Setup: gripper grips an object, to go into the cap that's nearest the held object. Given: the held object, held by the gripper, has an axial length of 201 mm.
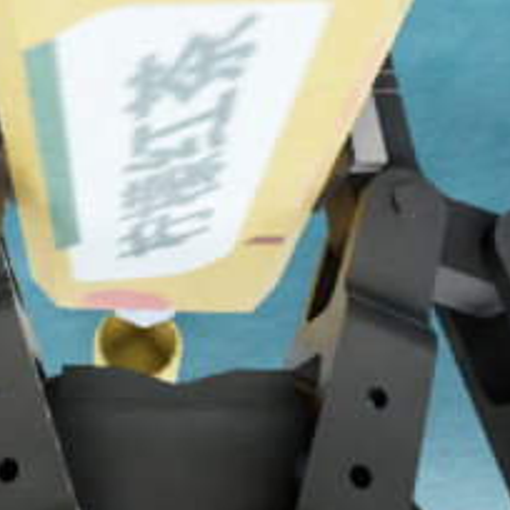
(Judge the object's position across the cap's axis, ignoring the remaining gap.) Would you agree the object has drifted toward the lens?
No
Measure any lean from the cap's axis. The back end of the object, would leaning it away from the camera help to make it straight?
Yes
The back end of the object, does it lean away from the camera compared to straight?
No
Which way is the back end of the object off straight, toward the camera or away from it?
Toward the camera, by 10.5°.
